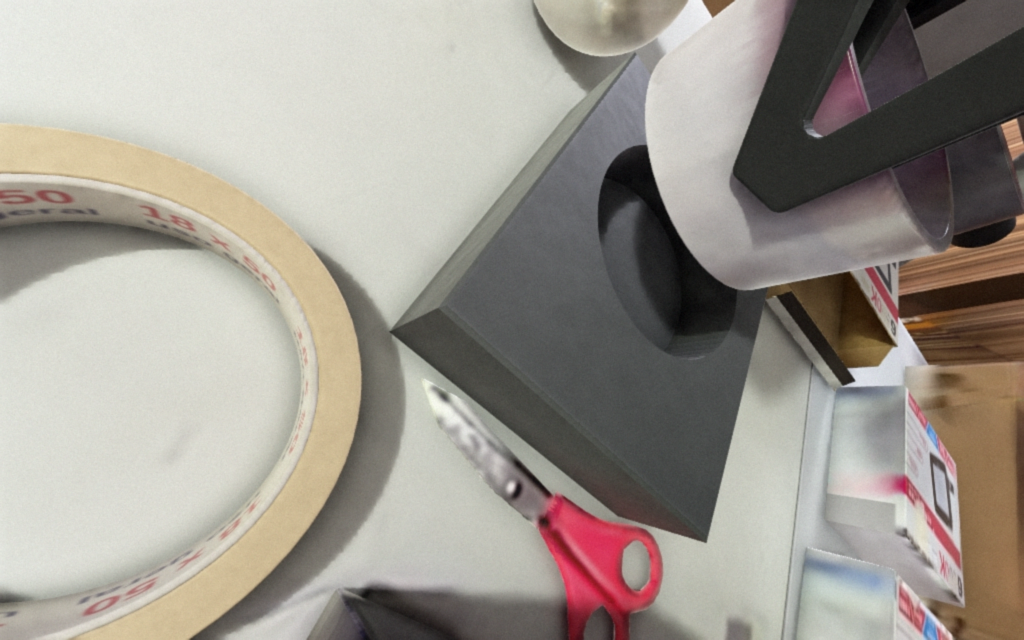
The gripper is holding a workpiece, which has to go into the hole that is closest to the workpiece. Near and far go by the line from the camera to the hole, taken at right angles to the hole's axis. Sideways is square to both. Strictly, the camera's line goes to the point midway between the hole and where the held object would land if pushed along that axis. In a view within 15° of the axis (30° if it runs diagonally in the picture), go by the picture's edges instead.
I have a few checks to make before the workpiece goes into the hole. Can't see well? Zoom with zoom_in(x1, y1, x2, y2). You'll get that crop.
zoom_in(460, 0, 940, 480)
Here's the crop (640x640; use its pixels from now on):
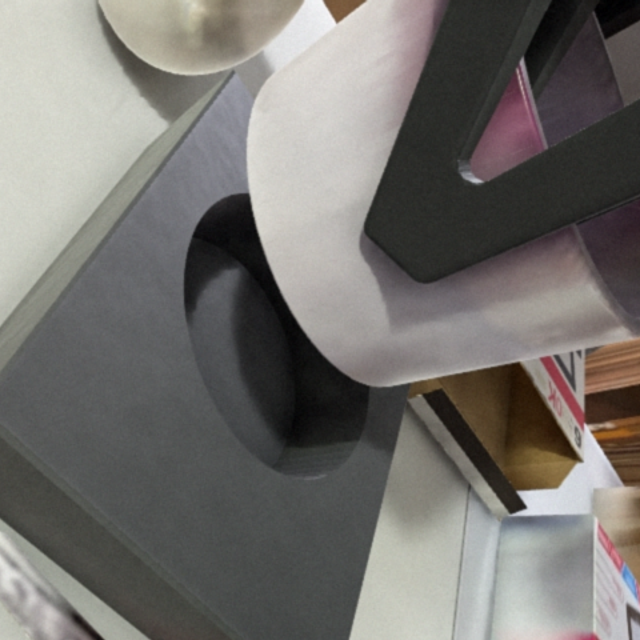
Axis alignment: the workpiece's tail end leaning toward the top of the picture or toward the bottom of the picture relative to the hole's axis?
down
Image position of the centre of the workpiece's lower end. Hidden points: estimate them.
(351, 227)
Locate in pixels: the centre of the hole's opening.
(289, 333)
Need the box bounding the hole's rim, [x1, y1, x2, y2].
[183, 194, 369, 478]
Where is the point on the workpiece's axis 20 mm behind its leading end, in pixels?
(444, 185)
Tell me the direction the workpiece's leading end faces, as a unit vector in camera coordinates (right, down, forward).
[-0.55, 0.14, 0.82]
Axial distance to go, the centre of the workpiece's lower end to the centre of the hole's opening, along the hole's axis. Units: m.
0.0223 m
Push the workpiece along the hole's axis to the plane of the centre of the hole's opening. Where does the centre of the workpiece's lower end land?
(273, 265)
